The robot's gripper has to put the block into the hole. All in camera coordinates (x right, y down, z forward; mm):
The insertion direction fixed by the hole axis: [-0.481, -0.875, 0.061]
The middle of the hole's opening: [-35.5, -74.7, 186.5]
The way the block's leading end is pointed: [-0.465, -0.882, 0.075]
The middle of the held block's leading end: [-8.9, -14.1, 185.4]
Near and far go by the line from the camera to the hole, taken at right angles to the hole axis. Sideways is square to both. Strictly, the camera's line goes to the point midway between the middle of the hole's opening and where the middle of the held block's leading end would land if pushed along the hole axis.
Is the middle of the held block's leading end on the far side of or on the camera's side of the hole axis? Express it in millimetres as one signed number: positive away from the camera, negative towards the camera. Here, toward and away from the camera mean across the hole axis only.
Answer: 2.8
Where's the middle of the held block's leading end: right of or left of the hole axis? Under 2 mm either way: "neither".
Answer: left
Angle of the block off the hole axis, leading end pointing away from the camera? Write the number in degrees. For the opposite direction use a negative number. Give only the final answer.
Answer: 1
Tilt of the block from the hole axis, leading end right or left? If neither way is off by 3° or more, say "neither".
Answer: neither
